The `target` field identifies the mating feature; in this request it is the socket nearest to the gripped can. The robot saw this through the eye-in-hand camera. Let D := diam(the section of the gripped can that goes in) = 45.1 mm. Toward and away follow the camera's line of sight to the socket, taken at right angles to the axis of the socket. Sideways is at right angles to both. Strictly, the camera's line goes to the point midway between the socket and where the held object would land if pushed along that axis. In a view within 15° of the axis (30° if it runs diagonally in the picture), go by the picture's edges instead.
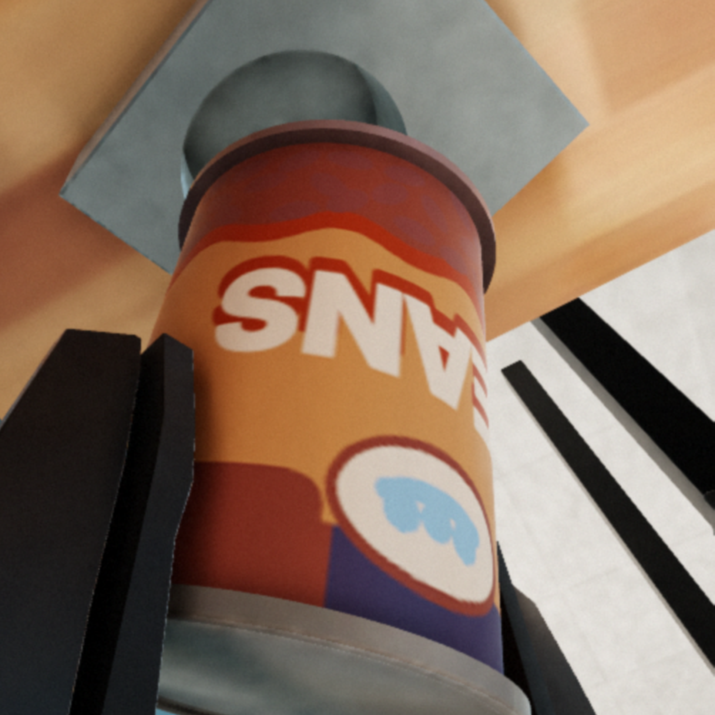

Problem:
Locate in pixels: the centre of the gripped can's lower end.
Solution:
(331, 253)
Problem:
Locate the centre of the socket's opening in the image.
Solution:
(296, 171)
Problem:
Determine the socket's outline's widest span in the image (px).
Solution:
233 px
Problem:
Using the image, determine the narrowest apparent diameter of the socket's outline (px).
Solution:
219 px
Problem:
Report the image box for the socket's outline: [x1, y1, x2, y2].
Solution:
[180, 49, 408, 274]
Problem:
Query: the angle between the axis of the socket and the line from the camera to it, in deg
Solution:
19.4°
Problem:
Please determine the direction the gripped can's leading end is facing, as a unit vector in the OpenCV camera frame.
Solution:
[0.18, -0.75, 0.64]
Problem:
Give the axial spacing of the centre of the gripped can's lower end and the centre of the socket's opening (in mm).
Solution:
40.2 mm
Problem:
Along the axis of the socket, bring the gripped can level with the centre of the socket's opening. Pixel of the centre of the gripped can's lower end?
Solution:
(294, 170)
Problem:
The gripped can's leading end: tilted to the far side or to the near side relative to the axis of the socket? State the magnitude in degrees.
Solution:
near side, 12.8°
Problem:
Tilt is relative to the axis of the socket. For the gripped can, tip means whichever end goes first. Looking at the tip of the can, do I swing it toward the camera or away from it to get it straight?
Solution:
Away
